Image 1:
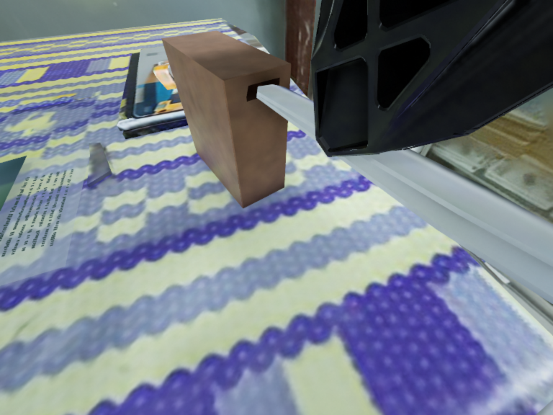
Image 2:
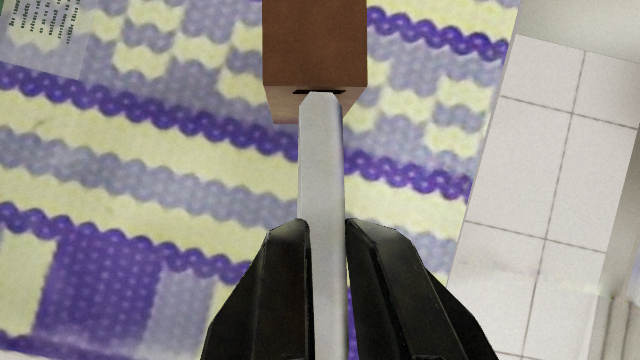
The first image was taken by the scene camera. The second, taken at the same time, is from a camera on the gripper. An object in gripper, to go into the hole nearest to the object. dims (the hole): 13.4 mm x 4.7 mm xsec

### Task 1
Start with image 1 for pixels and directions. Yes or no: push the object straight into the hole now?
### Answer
No. Twist the object 5 degrees counterclockwise, as seen from its rear end. Then guide it straight in.

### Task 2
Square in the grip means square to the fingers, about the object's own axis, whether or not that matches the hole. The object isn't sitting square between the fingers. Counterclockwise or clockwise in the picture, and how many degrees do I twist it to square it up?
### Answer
Counterclockwise, 6°

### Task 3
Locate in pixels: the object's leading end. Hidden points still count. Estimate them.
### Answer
(264, 88)

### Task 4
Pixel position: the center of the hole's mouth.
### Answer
(263, 89)

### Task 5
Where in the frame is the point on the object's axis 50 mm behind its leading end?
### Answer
(395, 167)

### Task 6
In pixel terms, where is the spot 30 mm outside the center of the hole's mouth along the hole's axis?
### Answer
(327, 128)

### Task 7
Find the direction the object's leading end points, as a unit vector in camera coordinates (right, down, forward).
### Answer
[-0.59, -0.62, 0.52]

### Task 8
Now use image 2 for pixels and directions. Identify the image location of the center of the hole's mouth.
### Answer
(318, 92)

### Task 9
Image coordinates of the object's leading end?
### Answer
(320, 92)

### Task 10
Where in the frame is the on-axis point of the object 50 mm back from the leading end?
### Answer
(321, 289)

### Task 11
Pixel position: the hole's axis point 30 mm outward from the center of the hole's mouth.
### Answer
(320, 209)

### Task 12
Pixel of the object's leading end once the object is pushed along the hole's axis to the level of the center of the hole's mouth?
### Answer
(320, 91)

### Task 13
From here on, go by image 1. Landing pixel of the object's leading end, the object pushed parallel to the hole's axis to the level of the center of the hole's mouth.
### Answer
(264, 88)
